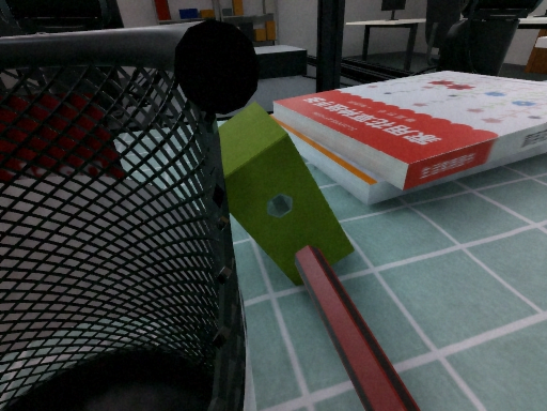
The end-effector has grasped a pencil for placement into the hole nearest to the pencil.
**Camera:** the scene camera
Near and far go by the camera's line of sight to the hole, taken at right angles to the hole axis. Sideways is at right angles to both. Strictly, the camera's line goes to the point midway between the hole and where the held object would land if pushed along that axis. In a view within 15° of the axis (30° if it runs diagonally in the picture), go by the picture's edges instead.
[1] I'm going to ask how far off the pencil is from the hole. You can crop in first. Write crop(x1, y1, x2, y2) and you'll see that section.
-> crop(200, 130, 430, 360)
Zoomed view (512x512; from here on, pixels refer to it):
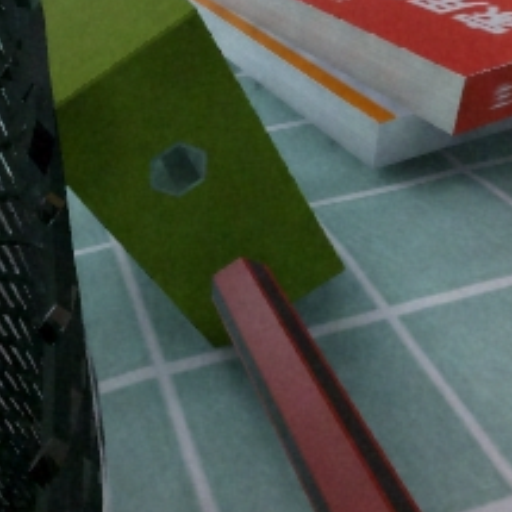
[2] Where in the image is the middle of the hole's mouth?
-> (178,170)
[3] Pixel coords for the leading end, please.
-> (239,282)
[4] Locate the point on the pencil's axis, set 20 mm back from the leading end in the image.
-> (313,416)
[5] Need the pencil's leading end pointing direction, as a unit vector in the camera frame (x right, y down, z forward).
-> [-0.27, -0.51, 0.82]
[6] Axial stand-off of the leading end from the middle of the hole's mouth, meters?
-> 0.0245 m
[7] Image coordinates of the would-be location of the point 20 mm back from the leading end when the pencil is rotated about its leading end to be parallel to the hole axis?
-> (314,417)
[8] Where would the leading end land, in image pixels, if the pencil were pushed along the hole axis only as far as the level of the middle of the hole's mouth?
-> (180,178)
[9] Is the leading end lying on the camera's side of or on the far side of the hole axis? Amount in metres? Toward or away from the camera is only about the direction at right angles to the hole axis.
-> far side, 0.0015 m
